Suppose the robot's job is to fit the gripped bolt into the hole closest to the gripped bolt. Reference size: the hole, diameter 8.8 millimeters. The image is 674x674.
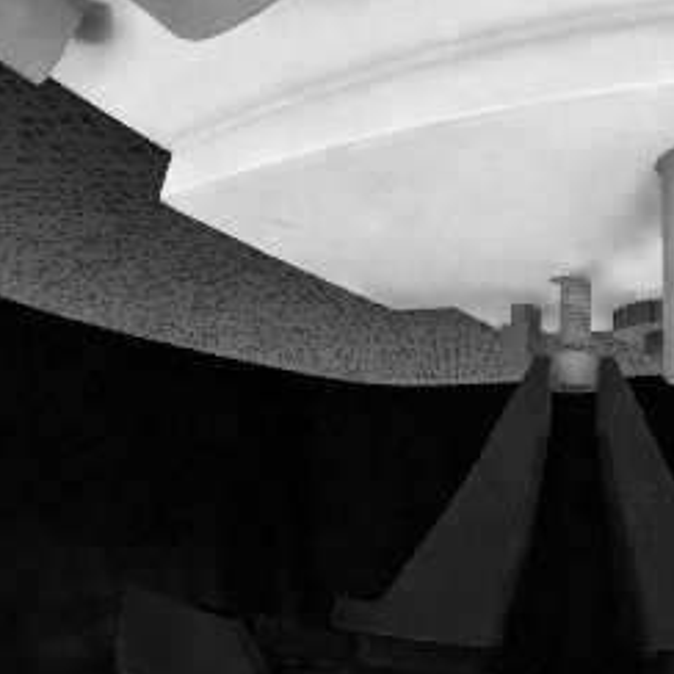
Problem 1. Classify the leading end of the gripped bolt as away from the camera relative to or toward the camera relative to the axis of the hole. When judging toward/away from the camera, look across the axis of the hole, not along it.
Toward
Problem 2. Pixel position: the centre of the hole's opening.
(566, 281)
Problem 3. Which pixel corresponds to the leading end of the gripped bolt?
(575, 283)
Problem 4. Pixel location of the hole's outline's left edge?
(550, 280)
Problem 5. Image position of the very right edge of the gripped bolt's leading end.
(591, 283)
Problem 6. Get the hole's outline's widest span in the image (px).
32 px
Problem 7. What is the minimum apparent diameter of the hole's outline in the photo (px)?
9 px
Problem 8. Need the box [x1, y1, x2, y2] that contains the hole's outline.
[550, 276, 582, 285]
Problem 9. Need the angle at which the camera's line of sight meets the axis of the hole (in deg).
73 degrees
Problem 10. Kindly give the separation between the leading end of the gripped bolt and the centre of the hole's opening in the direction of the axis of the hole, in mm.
3.3 mm
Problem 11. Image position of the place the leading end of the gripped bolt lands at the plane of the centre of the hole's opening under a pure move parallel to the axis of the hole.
(576, 271)
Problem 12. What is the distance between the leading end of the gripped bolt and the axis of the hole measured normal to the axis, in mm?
9.5 mm
